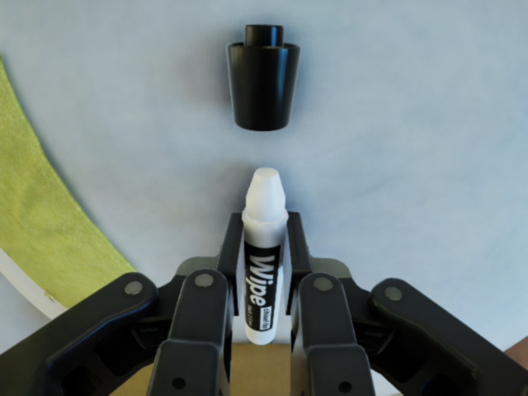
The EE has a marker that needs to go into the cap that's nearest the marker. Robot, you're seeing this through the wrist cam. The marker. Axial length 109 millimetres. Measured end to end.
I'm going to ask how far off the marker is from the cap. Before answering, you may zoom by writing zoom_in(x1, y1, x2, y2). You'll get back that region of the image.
zoom_in(150, 80, 360, 290)
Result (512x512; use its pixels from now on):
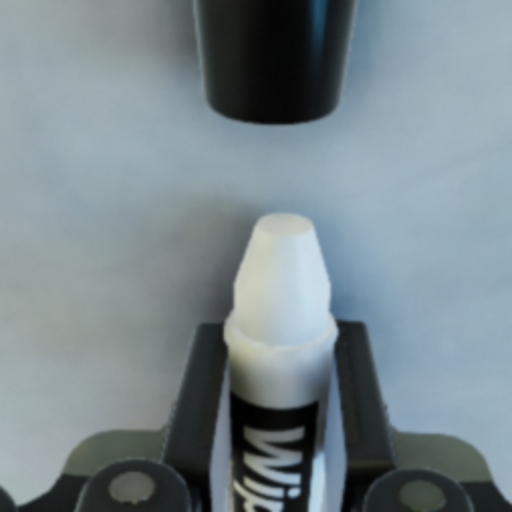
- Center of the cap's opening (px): (272, 98)
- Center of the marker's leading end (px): (284, 224)
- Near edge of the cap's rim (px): (271, 122)
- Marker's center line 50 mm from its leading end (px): (275, 468)
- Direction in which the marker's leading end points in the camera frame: [0.03, -0.87, -0.50]
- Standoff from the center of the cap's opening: 0.0205 m
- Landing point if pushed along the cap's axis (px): (290, 89)
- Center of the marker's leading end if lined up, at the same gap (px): (269, 236)
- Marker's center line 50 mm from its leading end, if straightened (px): (275, 435)
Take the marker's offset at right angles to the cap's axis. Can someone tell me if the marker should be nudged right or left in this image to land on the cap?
It should be nudged left.
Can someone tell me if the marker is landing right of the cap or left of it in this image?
It's landing right of it.
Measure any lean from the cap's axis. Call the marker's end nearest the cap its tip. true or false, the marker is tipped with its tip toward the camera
false
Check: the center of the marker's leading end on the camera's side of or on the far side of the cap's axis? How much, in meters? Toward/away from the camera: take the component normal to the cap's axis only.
Far side, 0.0031 m
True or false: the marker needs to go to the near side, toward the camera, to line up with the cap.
True
